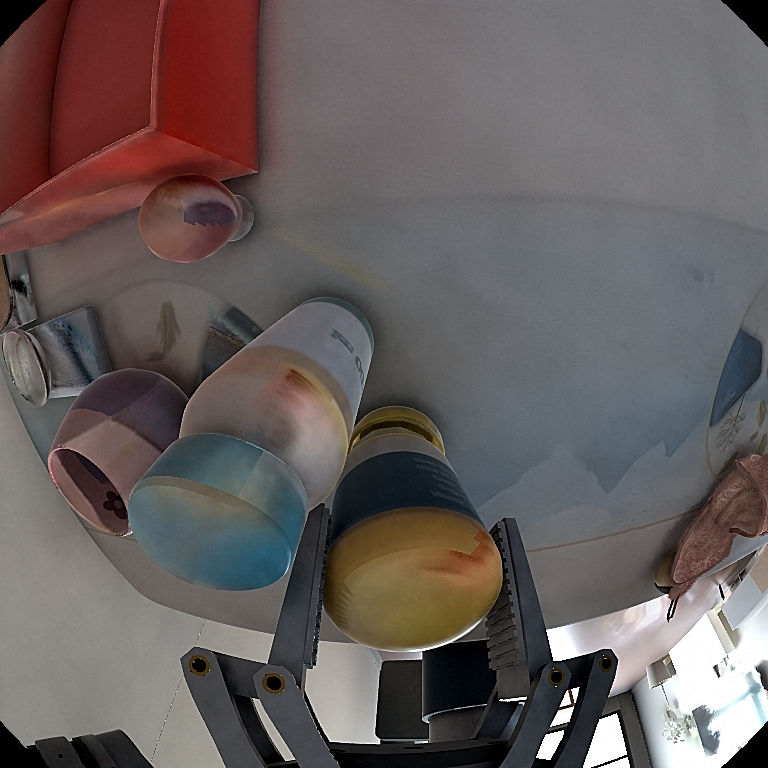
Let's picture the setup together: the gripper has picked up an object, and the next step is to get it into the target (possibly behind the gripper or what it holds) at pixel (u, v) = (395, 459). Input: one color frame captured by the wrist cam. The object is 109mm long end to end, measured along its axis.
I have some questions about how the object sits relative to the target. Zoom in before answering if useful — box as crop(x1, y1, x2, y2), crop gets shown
crop(140, 320, 580, 760)
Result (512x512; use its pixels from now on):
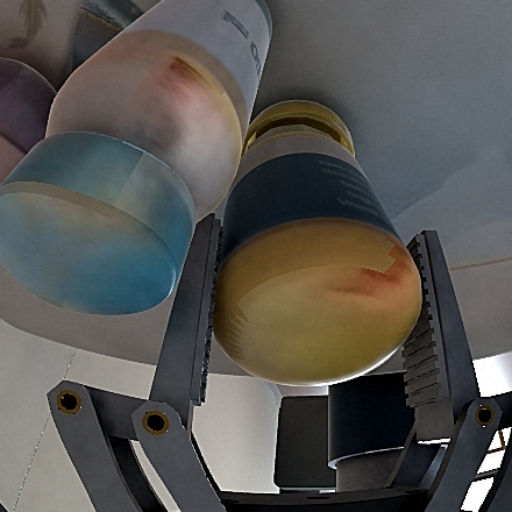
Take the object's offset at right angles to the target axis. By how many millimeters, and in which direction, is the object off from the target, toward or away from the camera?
2 mm toward the camera
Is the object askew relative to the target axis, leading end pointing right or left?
left
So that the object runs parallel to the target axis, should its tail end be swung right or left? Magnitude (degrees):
left, 6°
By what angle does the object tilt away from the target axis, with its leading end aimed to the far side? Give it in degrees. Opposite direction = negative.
13
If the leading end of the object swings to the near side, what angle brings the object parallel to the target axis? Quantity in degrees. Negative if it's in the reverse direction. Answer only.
13
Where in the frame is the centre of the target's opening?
[296, 162]
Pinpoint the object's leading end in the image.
[293, 174]
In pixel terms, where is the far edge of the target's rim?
[294, 202]
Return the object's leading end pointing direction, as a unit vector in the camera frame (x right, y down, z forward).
[-0.05, -0.20, 0.98]
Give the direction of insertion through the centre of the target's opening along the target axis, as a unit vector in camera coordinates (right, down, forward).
[0.06, -0.41, 0.91]
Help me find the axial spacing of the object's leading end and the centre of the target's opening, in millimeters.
13 mm
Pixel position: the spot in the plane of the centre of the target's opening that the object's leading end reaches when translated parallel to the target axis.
[294, 159]
